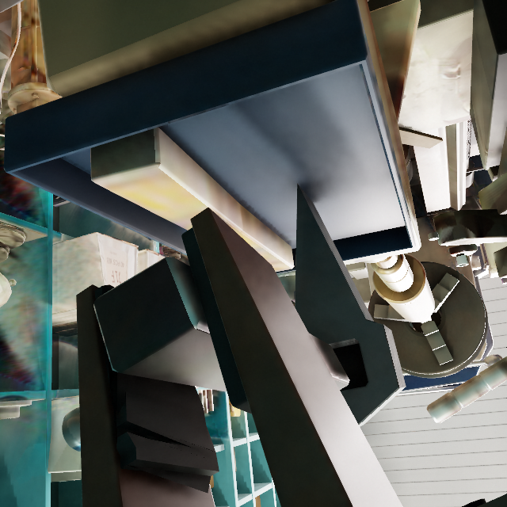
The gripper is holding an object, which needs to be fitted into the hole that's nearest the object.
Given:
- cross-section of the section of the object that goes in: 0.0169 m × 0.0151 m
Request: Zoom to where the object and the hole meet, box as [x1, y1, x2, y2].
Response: [240, 280, 390, 430]
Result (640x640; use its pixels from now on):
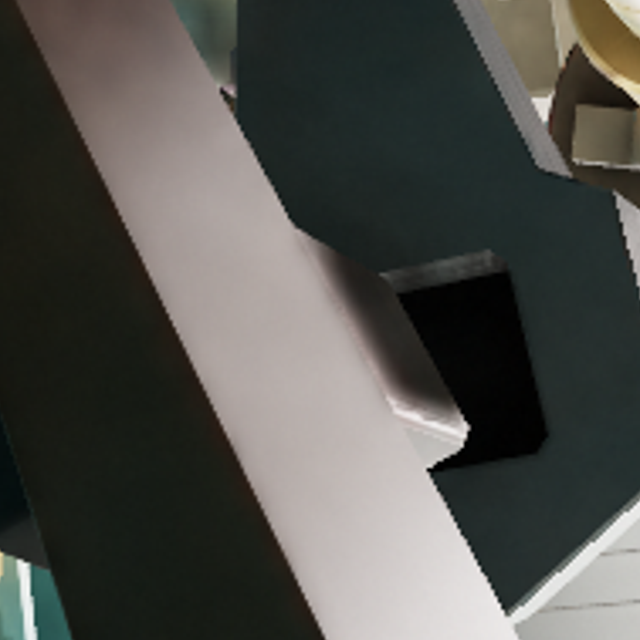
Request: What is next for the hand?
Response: Swing the object's tail end 4° right and 6° down in the image, pivoting on its leading end. Turn it 18° clockwise, as seen from its tail end. Move the object 4.6 mm right and 3.0 mm up in the image. Then guide it straight in.
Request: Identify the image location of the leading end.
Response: [341, 407]
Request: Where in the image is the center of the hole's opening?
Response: [417, 369]
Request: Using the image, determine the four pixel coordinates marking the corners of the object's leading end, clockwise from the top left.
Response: [210, 375], [386, 270], [480, 442], [295, 548]
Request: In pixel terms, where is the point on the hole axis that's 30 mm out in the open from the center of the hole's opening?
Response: [327, 362]
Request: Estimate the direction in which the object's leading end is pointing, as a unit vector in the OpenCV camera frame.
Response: [0.42, 0.32, 0.85]
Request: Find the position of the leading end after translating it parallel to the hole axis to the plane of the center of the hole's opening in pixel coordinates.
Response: [363, 407]
